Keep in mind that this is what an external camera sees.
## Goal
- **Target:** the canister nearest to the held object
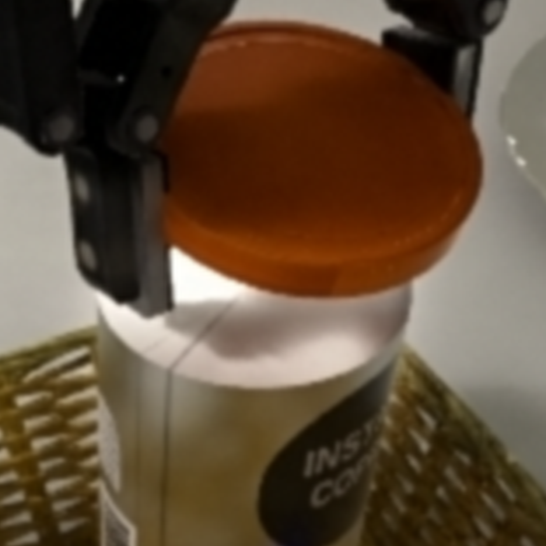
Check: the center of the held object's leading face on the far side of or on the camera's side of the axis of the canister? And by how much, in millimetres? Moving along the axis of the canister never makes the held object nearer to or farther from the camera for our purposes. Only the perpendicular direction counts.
far side, 1.9 mm
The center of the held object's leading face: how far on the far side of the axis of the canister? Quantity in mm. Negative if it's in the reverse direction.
1.9
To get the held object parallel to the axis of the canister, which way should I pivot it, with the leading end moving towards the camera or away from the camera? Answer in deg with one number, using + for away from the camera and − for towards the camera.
-7
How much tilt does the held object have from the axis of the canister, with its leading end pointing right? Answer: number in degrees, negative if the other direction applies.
-10
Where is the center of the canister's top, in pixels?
[251, 282]
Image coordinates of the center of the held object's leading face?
[290, 168]
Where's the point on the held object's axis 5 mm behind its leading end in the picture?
[297, 150]
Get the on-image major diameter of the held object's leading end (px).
355 px
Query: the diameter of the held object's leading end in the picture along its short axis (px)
234 px
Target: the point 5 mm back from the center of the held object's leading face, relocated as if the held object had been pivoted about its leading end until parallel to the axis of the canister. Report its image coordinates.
[293, 148]
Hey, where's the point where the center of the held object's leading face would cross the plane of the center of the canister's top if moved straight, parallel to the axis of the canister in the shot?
[278, 278]
